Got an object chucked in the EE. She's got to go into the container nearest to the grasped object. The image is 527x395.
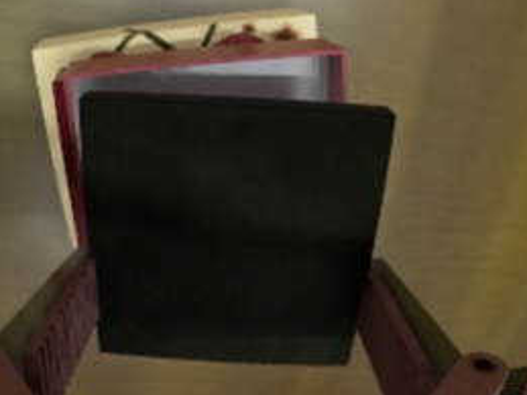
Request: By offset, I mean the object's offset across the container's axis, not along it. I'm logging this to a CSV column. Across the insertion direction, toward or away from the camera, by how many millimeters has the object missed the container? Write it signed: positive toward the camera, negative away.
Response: -3

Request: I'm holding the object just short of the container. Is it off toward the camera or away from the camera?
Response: It's off away from the camera.

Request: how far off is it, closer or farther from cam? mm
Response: farther, 3 mm

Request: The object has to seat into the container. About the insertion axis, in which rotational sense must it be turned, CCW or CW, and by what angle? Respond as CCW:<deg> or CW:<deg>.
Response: CCW:5.5

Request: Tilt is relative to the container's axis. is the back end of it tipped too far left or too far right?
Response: left

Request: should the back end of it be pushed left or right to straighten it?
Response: right
